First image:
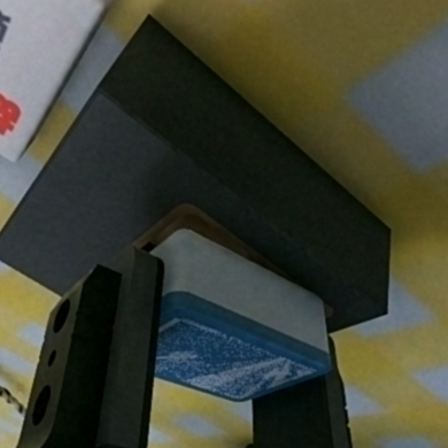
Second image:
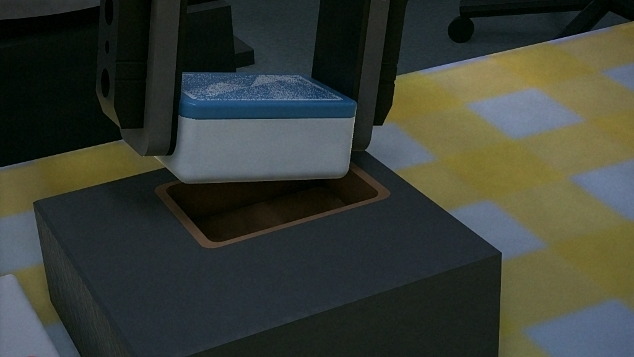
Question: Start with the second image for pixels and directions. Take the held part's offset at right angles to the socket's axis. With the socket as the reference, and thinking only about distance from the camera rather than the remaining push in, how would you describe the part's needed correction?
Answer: Closer to the camera
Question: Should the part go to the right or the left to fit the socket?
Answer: It should go to the right.
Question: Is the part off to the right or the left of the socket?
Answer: It's off to the left.
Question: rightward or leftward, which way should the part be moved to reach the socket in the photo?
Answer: rightward
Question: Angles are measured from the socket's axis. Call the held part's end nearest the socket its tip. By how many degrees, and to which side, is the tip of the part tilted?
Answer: 10° to the left
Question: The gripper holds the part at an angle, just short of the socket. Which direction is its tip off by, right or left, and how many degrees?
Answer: Left, 10 degrees
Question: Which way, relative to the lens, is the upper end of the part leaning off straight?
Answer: Away from the lens
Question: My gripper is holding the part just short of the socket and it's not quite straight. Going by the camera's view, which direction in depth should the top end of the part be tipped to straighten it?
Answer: Toward the camera
